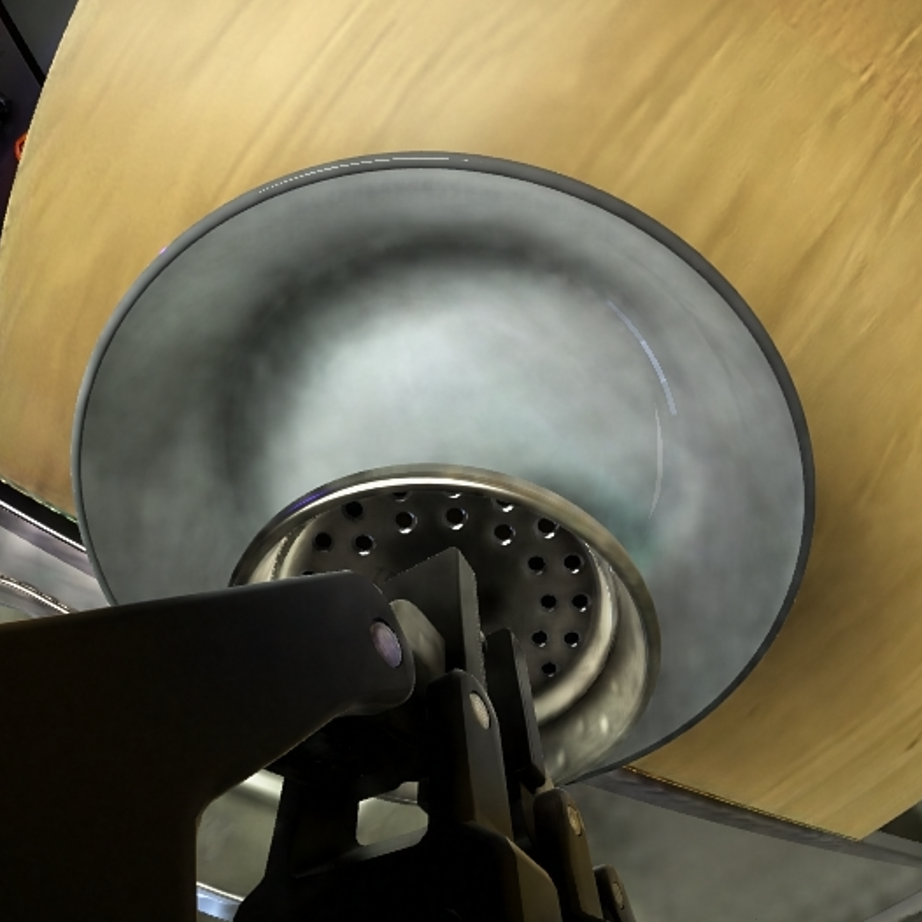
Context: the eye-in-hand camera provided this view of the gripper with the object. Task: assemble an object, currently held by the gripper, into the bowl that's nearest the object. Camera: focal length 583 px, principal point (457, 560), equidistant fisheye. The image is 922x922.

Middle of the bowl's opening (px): (424, 595)
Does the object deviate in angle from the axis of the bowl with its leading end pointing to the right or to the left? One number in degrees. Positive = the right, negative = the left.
-1
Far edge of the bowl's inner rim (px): (402, 792)
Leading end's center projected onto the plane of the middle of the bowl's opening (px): (445, 592)
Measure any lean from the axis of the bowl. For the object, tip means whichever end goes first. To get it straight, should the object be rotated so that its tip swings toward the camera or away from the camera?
Toward the camera
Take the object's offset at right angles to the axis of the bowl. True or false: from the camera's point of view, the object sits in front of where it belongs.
True
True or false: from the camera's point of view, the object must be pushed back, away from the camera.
True
